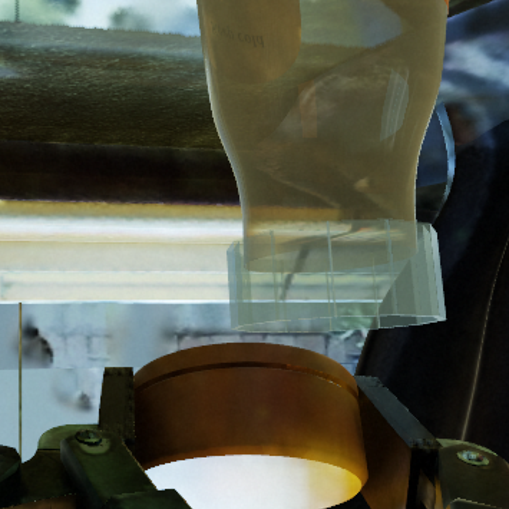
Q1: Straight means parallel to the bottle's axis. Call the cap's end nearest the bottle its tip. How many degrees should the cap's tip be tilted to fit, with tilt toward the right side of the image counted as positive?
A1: 2°

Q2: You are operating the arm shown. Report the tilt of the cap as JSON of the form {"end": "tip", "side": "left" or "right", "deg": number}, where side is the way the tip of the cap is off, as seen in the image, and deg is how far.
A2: {"end": "tip", "side": "left", "deg": 2}

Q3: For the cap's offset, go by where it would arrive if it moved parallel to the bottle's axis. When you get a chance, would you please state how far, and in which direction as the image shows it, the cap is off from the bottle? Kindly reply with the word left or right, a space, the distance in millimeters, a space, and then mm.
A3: left 23.3 mm

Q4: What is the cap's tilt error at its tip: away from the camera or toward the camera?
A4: The tip is off by 25° away from the camera.

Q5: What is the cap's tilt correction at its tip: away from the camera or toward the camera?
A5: The tip needs 25° toward the camera.

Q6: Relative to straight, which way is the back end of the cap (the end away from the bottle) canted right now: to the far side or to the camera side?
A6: Camera side
